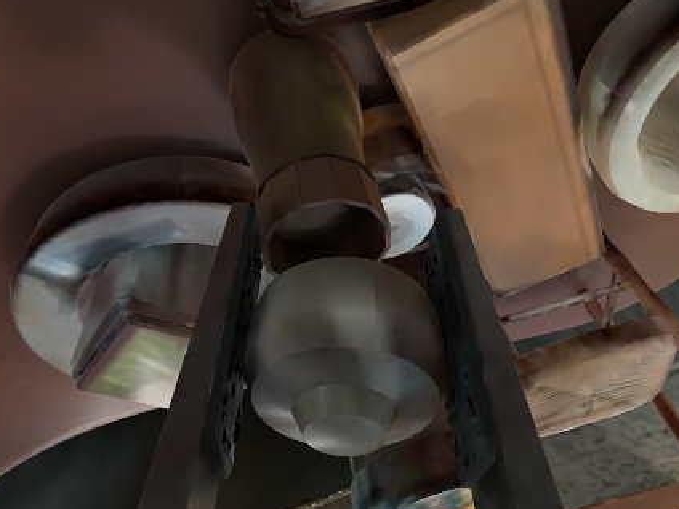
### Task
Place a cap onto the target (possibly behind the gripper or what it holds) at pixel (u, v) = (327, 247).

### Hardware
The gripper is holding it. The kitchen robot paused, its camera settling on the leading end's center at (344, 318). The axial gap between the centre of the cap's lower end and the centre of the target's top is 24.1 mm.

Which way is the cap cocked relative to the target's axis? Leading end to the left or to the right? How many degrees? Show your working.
Leading end at (344, 318)
20 mm back along its center line: (344, 403)
If it were straight, that would be at (363, 405)
The difference has a component of 18.3 px to the left
At about 5.02 px/mm, that's 18.3 / 5.02 = 3.6 mm
Its tail end leans asin(3.6 / 20) = 10° that way, so its leading end points to the right
So: Right, 10 degrees
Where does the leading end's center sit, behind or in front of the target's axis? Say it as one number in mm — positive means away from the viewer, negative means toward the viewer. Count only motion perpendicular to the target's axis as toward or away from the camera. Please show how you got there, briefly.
Leading end at (344, 318), target at (327, 247)
Gap along the axis ≈ 24.1 mm
Pushed straight on, it lands at (326, 240)
Its miss has a component of 7.0 px toward the viewer
Scale that way ≈ 2.44 px/mm
Offset = 7.0 / 2.44 = 2.9 mm
So: -2.9
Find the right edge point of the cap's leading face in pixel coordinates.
(434, 311)
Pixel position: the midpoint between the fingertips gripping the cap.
(344, 238)
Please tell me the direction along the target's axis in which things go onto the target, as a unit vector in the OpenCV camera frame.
[-0.15, -0.59, 0.79]
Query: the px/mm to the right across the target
3.6
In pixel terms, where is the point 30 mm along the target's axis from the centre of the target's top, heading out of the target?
(349, 348)
